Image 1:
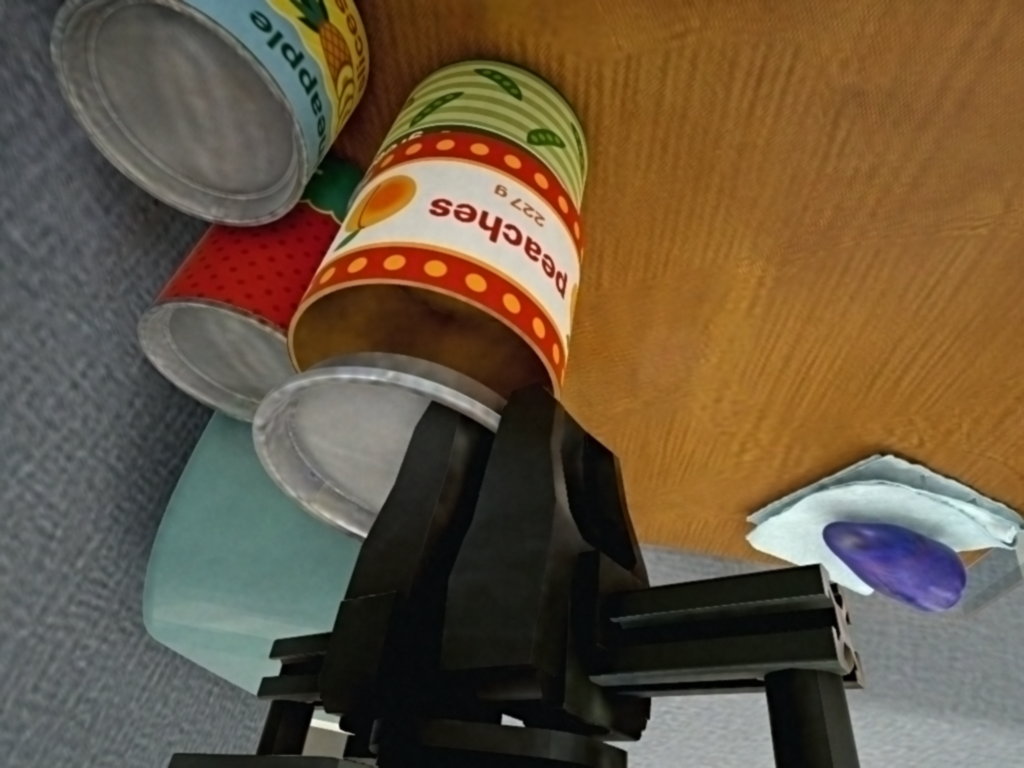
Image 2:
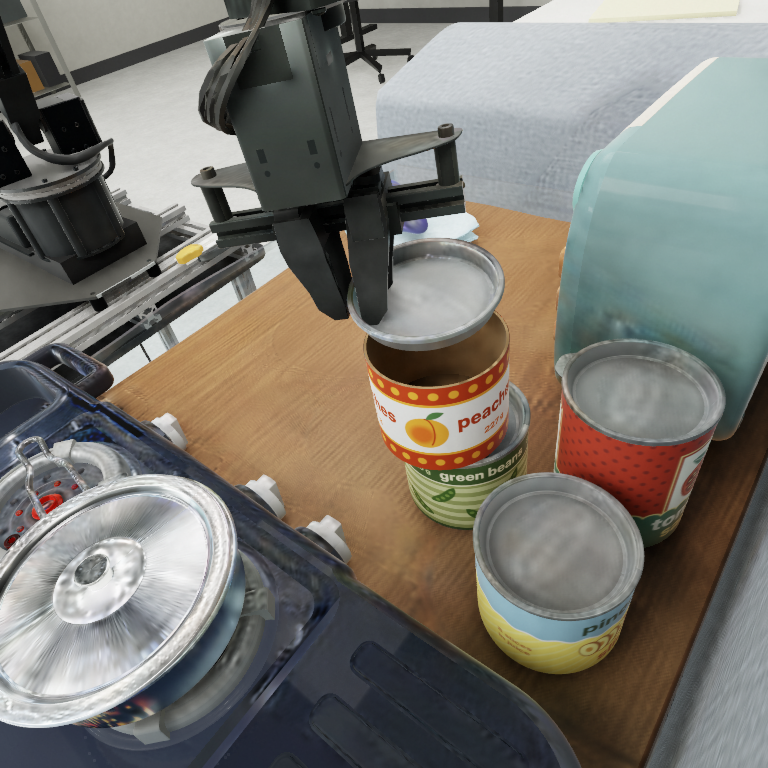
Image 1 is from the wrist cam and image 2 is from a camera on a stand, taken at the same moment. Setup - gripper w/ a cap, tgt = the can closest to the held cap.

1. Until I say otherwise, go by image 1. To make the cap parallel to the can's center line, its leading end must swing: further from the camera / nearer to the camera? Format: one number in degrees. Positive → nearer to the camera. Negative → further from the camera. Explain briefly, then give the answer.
Leading end at (417, 452)
10 mm back along its center line: (402, 489)
If it were straight, that would be at (404, 492)
The difference has a component of 1.7 px nearer to the camera
At about 2.06 px/mm, that's 1.7 / 2.06 = 0.8 mm
Its tail end leans asin(0.8 / 10) = 5° that way, so its leading end points further from the camera
Answer: 5

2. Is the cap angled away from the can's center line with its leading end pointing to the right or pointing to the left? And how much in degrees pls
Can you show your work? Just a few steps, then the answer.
Leading end at (417, 452)
10 mm back along its center line: (402, 489)
If it were straight, that would be at (404, 492)
The difference has a component of 2.8 px to the left
At about 4.78 px/mm, that's 2.8 / 4.78 = 0.6 mm
Its tail end leans asin(0.6 / 10) = 3° that way, so its leading end points to the right
Answer: Right, 3°

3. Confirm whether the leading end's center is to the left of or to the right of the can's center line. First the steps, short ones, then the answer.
Leading end at (417, 452), can at (423, 382)
Gap along the axis ≈ 18.5 mm
Pushed straight in, it lands at (438, 386)
Its miss has a component of 15.9 px to the right
Scale that way ≈ 4.23 px/mm
Offset = 15.9 / 4.23 = 3.8 mm
Answer: Right
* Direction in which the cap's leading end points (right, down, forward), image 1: [0.21, -0.71, 0.67]
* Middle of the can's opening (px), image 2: (434, 338)
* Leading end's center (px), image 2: (426, 301)
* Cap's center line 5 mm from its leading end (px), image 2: (424, 292)
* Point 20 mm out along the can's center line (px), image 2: (431, 301)
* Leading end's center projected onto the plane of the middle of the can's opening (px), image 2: (430, 334)
